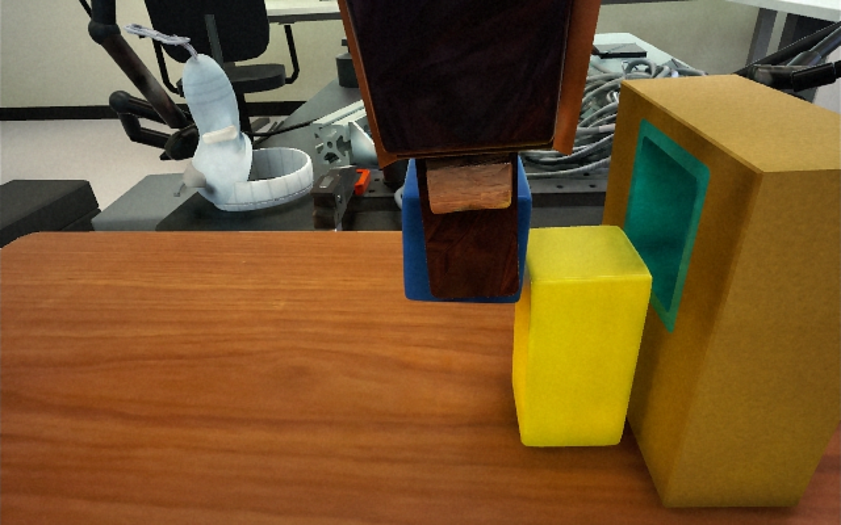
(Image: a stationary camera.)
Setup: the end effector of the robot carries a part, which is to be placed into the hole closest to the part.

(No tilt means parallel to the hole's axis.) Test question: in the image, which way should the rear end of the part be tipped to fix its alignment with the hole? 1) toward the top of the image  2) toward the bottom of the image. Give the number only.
2
